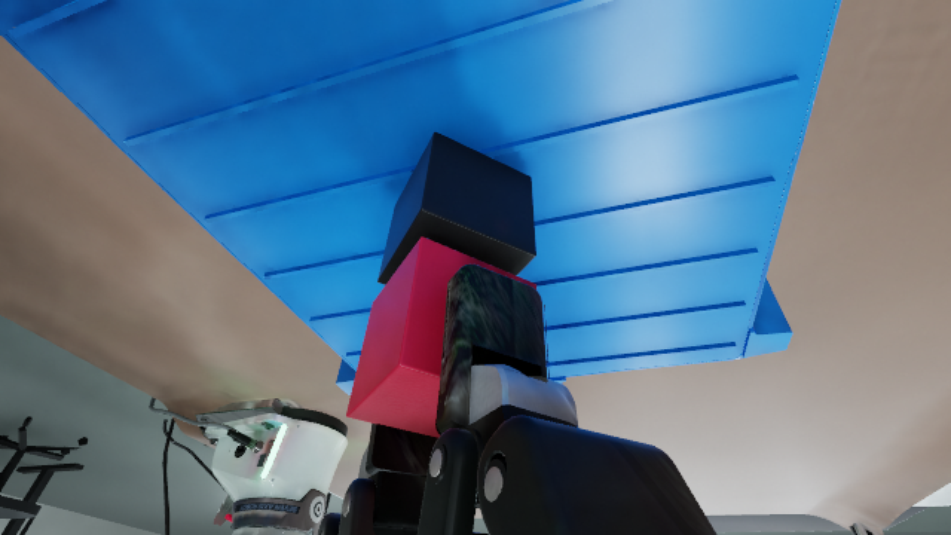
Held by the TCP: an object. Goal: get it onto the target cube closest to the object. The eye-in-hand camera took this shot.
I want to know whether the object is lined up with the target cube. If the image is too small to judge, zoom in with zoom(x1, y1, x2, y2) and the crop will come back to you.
zoom(330, 120, 620, 410)
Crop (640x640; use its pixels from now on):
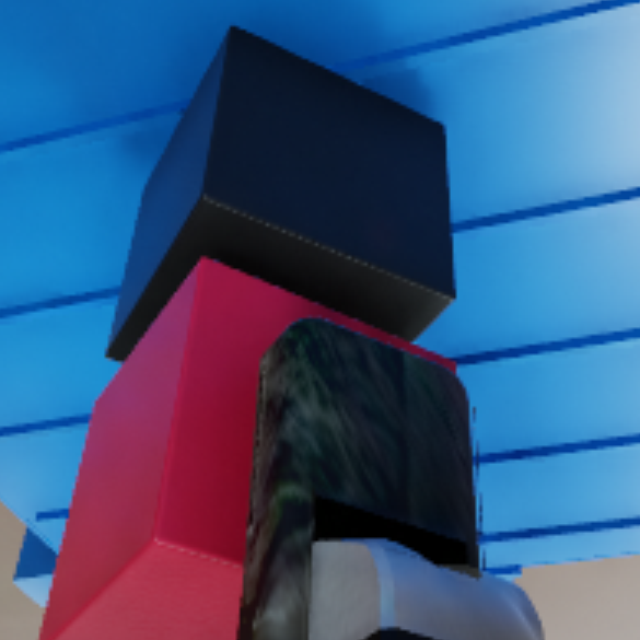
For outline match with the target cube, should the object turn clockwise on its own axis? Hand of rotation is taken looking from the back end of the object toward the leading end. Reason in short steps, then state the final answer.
Across its leading end, its midline runs from [143, 334] to [381, 424]
Matched to the target cube, that would run from [140, 337] to [384, 422]
So it's rolled about 2° clockwise
Final answer: No
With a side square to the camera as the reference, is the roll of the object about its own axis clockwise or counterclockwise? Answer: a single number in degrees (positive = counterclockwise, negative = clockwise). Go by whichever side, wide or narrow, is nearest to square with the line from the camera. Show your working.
Across its leading end, its midline runs from [143, 334] to [381, 424]
Square to the camera, that would run from [132, 367] to [401, 395]
So it's rolled about 24° clockwise
Final answer: -24
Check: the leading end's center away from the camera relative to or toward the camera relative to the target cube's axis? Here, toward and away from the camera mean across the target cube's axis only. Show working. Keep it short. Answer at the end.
Leading end at [268, 381], target cube at [272, 330]
Gap along the axis ≈ 6.6 mm
Pushed straight on, it lands at [271, 342]
Its miss has a component of 12.0 px away from the camera
Scale that way ≈ 4.76 px/mm
Offset = 12.0 / 4.76 = 2.5 mm
Final answer: Away
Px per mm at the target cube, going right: 7.5
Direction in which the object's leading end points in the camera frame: [0.05, -0.78, 0.63]
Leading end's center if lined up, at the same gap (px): [268, 369]
